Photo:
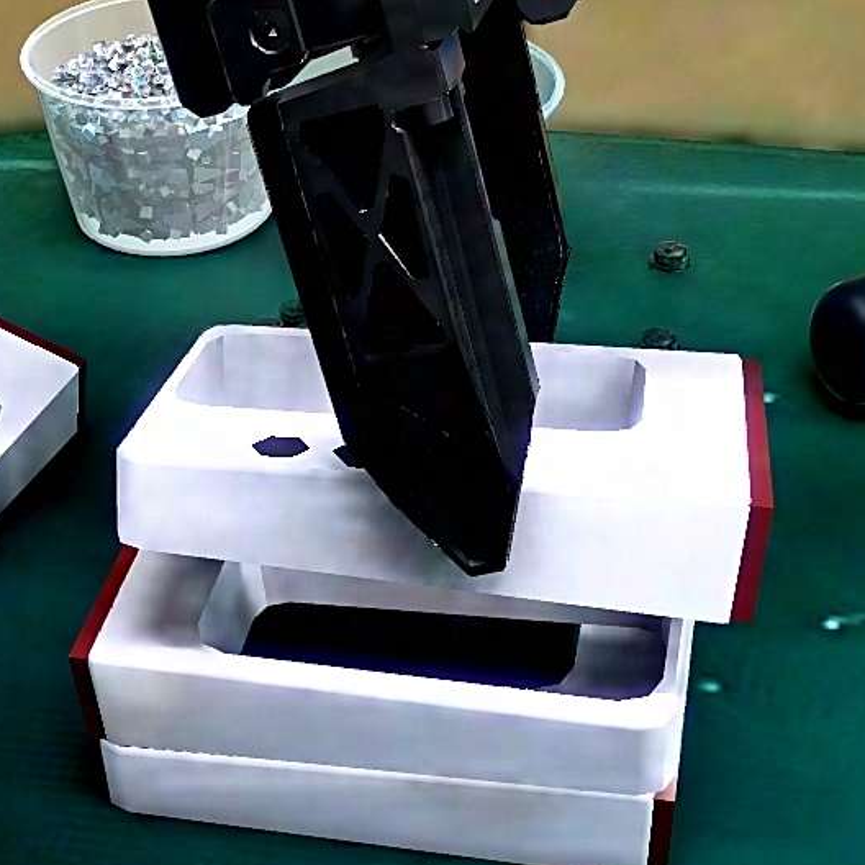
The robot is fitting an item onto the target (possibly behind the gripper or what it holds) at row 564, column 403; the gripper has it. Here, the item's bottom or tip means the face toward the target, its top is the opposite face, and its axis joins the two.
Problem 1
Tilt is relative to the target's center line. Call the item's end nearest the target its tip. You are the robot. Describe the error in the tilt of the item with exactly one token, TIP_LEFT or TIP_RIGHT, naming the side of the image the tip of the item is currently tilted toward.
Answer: TIP_LEFT
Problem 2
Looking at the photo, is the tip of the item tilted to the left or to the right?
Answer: To the left.
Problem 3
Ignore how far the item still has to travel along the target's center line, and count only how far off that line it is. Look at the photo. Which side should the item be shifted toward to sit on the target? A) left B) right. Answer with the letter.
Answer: A
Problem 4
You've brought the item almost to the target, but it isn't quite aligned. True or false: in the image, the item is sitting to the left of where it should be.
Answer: False
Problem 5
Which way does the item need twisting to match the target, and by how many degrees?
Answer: Clockwise, 3°
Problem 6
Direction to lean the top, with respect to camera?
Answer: Toward the camera.
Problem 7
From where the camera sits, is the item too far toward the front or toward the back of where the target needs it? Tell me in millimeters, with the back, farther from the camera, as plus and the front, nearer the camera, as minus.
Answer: +2.0 mm
